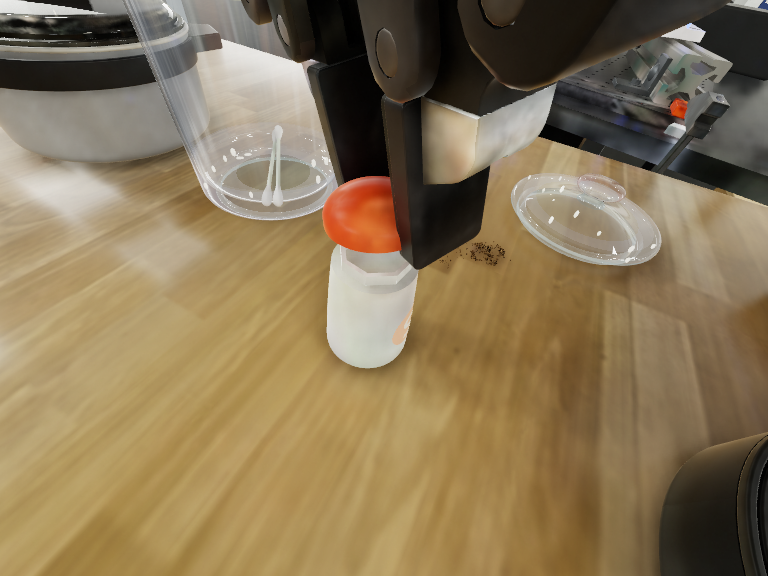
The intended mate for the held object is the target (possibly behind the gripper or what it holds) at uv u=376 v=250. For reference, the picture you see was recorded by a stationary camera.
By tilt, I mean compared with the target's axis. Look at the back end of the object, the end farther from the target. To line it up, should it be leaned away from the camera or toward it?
Toward it
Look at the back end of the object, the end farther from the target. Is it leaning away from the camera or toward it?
Away
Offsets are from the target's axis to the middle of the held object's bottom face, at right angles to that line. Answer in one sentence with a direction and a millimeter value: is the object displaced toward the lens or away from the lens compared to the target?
It is displaced 2 mm toward the lens.
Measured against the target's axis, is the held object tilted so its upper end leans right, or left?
Left
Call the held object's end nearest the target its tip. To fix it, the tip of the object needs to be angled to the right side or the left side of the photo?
It needs to be angled to the left side.
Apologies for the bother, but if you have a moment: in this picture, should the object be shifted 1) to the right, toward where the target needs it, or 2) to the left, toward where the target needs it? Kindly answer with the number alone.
1
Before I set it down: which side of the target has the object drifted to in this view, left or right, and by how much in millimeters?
Left, 1 millimeter
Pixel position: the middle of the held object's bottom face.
(376, 221)
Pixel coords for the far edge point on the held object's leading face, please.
(380, 196)
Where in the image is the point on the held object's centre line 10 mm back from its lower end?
(376, 187)
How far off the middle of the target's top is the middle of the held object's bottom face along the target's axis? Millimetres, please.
12 mm
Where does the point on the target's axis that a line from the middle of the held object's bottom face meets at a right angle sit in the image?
(380, 218)
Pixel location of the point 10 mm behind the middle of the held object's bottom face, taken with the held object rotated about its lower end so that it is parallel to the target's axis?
(380, 189)
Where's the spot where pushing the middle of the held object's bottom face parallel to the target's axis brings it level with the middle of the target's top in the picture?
(373, 252)
